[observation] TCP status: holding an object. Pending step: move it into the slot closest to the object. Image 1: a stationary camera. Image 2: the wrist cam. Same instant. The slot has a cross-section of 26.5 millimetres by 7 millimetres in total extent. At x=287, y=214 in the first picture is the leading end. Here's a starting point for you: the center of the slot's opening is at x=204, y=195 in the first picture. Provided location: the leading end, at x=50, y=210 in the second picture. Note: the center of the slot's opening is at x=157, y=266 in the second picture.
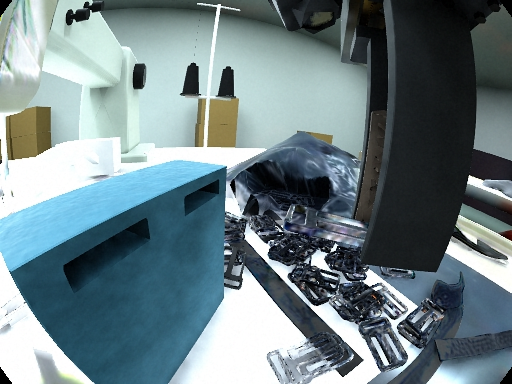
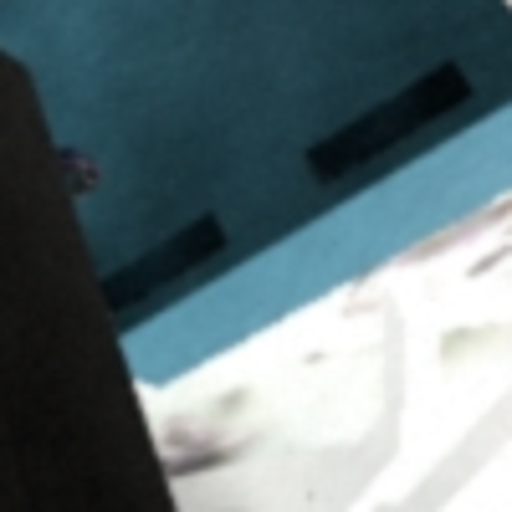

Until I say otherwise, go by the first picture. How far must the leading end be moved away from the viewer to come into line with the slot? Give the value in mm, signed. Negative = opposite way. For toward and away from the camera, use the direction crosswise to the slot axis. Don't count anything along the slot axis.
+1
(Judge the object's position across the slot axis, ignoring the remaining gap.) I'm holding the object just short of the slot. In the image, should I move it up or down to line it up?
up
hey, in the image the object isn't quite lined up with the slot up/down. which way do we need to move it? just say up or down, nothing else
up
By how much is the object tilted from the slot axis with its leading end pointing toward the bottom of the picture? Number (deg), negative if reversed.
-4
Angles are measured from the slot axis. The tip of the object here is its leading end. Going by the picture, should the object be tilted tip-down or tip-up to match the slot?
tip-down
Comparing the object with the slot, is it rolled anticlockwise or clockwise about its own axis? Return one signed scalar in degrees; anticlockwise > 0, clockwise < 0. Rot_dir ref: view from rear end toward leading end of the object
-4
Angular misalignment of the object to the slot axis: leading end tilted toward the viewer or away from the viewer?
toward
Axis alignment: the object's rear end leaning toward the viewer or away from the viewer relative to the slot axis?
away
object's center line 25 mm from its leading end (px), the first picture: x=357, y=231
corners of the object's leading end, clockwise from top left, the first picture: x=291, y=202, x=290, y=208, x=281, y=228, x=283, y=221
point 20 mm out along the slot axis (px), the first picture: x=254, y=204
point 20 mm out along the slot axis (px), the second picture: x=92, y=237
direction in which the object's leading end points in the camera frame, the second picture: [0.65, 0.33, 0.69]
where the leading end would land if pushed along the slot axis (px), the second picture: x=160, y=260
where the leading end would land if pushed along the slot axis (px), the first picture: x=202, y=197
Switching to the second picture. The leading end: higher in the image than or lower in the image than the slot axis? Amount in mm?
higher, 1 mm
